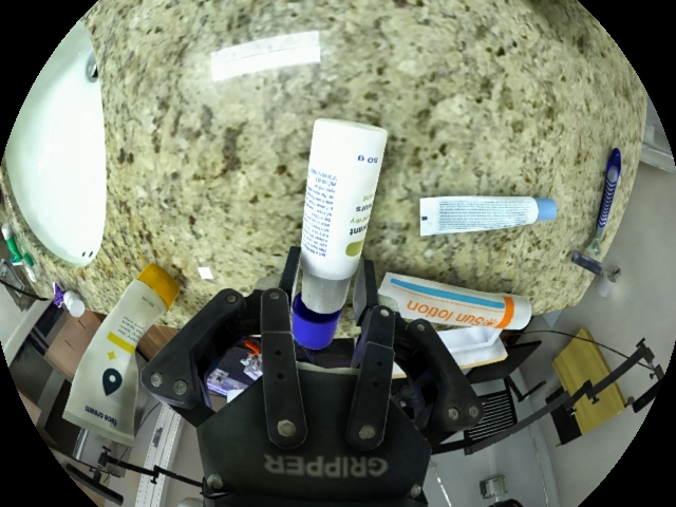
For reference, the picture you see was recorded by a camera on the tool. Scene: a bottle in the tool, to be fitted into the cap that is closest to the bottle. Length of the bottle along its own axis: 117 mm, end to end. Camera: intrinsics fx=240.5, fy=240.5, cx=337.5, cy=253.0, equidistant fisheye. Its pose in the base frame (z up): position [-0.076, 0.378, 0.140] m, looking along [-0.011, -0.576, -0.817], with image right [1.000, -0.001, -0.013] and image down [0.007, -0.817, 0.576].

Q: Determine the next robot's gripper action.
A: Shift the bottle 3 mm left and 2 mm to the near side. Then push it straight in.
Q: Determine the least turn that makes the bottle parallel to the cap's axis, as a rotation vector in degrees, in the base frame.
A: [-1, 0, -1]
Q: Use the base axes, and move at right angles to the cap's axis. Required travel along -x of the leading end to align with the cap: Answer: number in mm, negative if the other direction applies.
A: +3
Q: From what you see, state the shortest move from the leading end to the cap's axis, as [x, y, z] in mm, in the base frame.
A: [-3.3, 0.6, 2.2]
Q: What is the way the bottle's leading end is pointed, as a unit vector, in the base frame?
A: [-0.15, -0.99, -0.01]
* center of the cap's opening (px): [317, 304]
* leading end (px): [323, 296]
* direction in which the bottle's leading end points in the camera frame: [-0.15, 0.80, 0.58]
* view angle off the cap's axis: 43°
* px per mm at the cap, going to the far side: 1.0
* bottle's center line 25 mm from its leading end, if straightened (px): [328, 270]
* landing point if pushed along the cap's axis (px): [322, 303]
